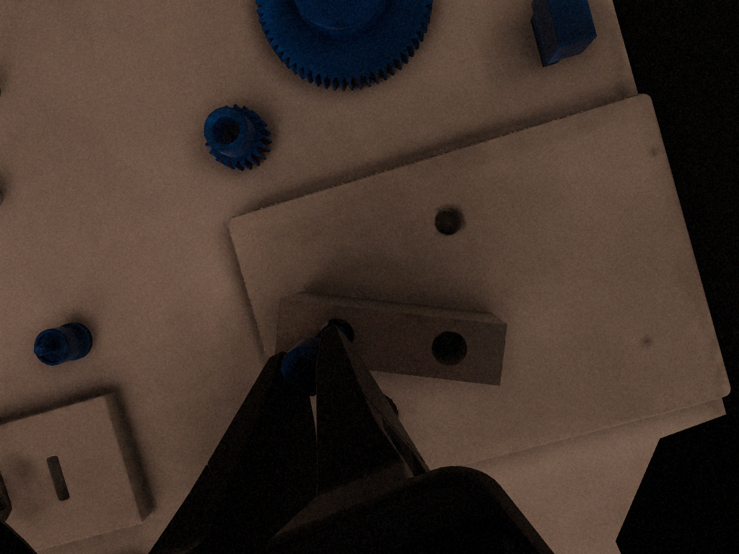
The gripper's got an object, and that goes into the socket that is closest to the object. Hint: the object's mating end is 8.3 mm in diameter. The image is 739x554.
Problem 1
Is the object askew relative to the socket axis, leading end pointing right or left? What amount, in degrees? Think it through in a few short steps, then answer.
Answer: Leading end at (334, 337)
20 mm back along its center line: (314, 360)
If it were straight, that would be at (324, 349)
The difference has a component of 9.7 px left
At about 3.88 px/mm, that's 9.7 / 3.88 = 2.5 mm
Its rear end leans asin(2.5 / 20) = 7° that way, so its leading end points right
Final answer: right, 7°

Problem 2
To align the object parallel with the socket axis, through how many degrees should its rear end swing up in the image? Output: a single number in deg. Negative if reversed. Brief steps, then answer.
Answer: Leading end at (334, 337)
20 mm back along its center line: (314, 360)
If it were straight, that would be at (324, 349)
The difference has a component of 11.7 px down in the image
At about 3.89 px/mm, that's 11.7 / 3.89 = 3.0 mm
Its rear end leans asin(3.0 / 20) = 9° that way, so its leading end points up in the image
Final answer: 9

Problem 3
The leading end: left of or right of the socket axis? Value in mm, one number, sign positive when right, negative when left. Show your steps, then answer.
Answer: Leading end at (334, 337), socket at (336, 335)
Gap along the axis ≈ 1.4 mm
Pushed straight in, it lands at (334, 336)
Its miss has a component of 2.0 px left
Scale that way ≈ 3.4 px/mm
Offset = 2.0 / 3.4 = 0.6 mm
Final answer: -0.6
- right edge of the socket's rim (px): (354, 335)
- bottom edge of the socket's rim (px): (336, 352)
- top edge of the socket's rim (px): (336, 318)
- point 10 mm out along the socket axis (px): (332, 340)
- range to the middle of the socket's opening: 16.6 cm
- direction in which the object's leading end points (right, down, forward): [0.19, -0.19, 0.96]
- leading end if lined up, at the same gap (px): (336, 336)
